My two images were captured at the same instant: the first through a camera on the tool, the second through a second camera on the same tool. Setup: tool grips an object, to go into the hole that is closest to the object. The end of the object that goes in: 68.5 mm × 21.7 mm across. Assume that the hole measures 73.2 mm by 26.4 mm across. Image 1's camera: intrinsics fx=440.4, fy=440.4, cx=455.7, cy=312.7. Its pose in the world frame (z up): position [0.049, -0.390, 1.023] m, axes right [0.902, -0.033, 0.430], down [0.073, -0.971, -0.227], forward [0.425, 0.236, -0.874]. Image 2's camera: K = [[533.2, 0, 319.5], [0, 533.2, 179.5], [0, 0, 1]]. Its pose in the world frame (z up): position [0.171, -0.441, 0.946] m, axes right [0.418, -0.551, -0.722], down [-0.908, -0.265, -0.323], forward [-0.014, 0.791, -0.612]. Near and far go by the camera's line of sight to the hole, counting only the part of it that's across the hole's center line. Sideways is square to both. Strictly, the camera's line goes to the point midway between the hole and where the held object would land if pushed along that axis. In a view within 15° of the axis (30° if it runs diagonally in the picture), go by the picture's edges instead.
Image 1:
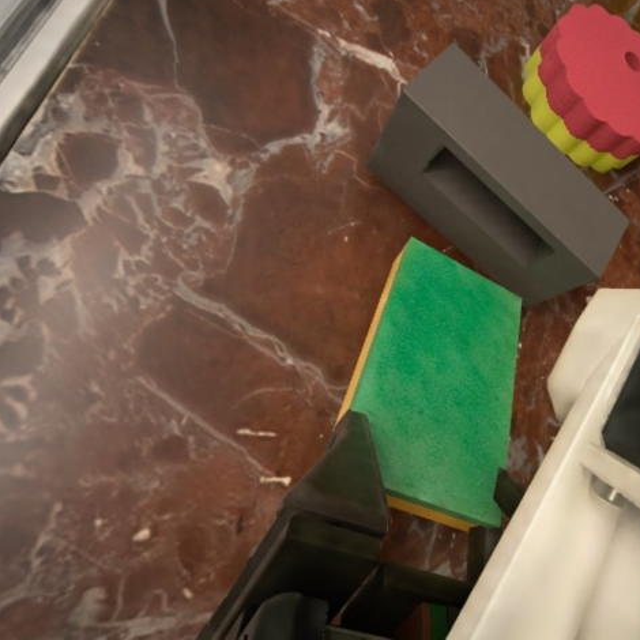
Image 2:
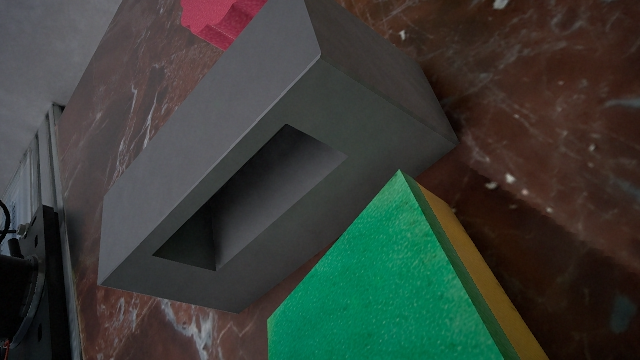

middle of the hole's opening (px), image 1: (486, 211)
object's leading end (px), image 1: (458, 279)
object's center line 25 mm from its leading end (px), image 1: (451, 315)
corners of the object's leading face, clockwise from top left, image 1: (411, 235), (522, 297), (499, 316), (393, 260)
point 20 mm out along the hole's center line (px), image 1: (466, 238)
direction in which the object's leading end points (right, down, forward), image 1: [0.16, -0.77, 0.62]
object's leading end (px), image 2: (354, 263)
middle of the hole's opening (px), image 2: (245, 208)
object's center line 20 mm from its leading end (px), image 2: (366, 303)
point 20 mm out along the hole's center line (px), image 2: (252, 259)
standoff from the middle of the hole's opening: 21.2 mm
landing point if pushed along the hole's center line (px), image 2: (339, 211)
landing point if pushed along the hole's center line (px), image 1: (478, 252)
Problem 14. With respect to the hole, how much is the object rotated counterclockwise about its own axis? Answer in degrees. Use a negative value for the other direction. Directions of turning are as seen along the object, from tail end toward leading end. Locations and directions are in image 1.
+1
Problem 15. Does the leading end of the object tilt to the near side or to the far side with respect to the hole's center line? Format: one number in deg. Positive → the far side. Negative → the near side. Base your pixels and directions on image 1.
+16
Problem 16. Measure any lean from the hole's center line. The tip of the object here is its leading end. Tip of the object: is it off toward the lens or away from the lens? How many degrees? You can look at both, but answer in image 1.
Away from the lens, 16°
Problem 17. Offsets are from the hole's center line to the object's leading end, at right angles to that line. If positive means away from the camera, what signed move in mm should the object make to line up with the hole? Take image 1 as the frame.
-32.6 mm
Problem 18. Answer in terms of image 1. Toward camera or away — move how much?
32.6 mm toward the camera.
